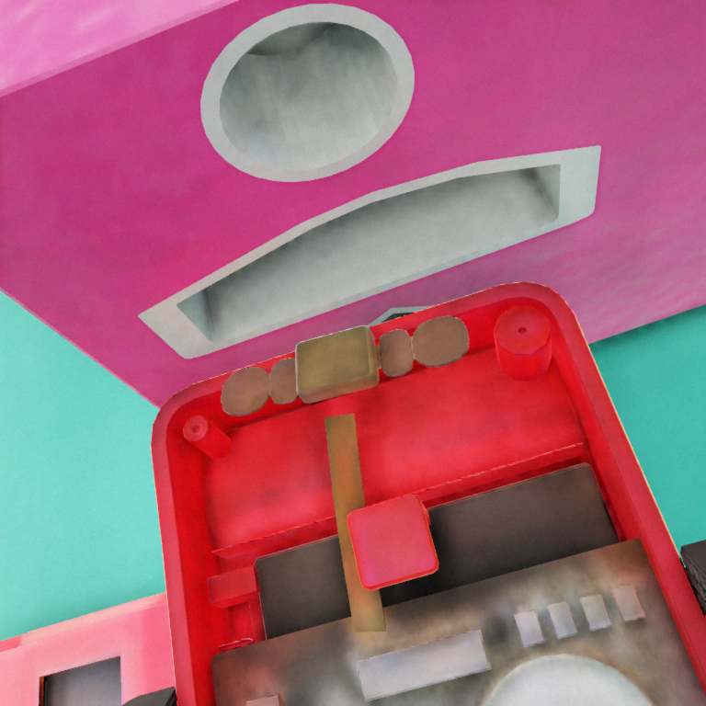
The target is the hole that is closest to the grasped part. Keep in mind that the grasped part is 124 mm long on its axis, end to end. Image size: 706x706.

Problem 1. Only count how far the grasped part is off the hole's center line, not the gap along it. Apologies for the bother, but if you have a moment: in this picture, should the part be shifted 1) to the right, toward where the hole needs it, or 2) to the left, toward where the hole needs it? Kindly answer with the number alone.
1
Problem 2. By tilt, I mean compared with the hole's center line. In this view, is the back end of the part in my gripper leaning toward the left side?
Yes
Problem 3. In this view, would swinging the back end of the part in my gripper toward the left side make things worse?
Yes
